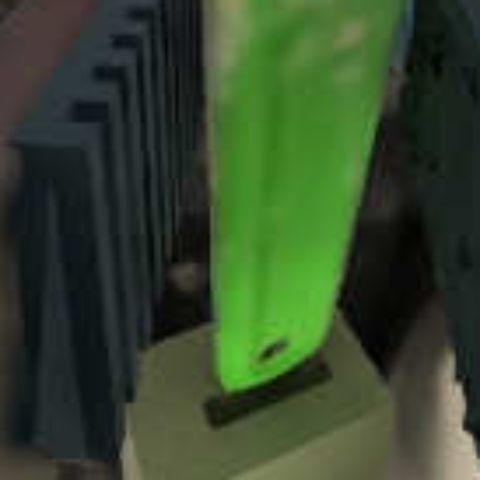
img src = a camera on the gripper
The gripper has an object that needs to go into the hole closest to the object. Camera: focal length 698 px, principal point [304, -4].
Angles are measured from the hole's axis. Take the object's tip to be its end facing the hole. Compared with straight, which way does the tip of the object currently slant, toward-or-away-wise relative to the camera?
Away from the camera

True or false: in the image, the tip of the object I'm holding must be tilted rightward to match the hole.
True

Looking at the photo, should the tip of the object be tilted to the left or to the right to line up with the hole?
To the right.

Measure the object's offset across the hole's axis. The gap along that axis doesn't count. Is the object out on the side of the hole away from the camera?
Yes

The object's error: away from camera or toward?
Away from the camera.

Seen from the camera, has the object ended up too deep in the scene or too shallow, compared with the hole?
Too deep

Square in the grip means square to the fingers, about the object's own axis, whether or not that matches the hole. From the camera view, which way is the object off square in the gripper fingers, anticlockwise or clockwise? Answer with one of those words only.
anticlockwise

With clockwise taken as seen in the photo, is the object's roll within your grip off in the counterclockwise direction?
Yes
